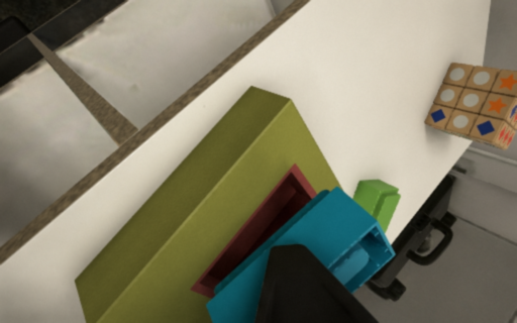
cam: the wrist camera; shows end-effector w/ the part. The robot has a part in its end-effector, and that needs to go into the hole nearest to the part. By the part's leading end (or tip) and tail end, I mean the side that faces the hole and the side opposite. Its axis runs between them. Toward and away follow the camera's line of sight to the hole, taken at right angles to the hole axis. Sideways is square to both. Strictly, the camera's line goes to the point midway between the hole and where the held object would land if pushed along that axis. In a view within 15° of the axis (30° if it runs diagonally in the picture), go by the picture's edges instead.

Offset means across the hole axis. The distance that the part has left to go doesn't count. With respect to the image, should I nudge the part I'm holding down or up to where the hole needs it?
down
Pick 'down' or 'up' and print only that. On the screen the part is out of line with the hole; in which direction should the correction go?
down
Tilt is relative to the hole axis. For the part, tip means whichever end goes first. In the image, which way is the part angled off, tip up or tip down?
Tip up
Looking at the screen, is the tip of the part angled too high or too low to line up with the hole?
Too high
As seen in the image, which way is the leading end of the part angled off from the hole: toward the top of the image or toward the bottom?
top
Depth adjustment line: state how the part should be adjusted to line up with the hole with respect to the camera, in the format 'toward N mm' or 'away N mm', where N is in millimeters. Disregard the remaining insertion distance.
away 16.4 mm
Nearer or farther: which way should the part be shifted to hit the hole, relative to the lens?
Farther
